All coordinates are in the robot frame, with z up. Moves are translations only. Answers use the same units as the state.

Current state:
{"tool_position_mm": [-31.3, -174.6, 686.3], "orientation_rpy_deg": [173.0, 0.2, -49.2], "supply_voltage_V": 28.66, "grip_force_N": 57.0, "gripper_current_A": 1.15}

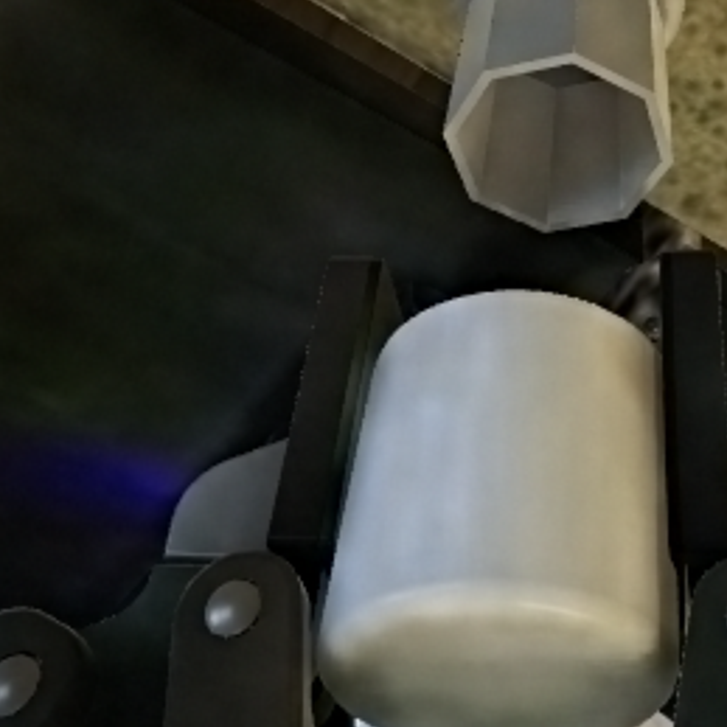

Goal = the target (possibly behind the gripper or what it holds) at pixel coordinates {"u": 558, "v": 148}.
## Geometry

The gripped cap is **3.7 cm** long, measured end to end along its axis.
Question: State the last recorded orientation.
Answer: [173.0, 0.2, -49.2]
